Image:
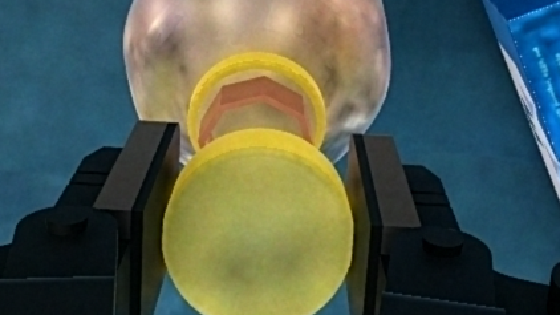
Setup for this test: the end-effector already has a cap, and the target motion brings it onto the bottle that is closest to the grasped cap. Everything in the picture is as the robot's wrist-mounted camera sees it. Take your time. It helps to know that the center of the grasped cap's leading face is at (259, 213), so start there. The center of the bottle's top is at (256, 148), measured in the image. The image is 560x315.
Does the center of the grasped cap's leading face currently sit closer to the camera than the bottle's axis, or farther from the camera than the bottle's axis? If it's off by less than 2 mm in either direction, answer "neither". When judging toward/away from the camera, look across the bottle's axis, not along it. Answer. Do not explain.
Closer

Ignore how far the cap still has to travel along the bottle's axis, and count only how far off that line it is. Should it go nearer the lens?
No

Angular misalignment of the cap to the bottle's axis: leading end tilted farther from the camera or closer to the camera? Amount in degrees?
Farther, 13°

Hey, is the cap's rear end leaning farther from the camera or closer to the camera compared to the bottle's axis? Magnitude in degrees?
Closer, 13°
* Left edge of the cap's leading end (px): (170, 212)
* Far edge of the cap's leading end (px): (257, 298)
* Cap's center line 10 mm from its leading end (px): (258, 233)
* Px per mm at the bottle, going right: 4.9
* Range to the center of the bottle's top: 19.4 cm
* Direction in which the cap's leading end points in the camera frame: [-0.03, -0.11, 0.99]
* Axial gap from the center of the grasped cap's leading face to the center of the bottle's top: 37 mm
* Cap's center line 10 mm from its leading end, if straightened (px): (258, 247)
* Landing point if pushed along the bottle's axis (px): (260, 116)
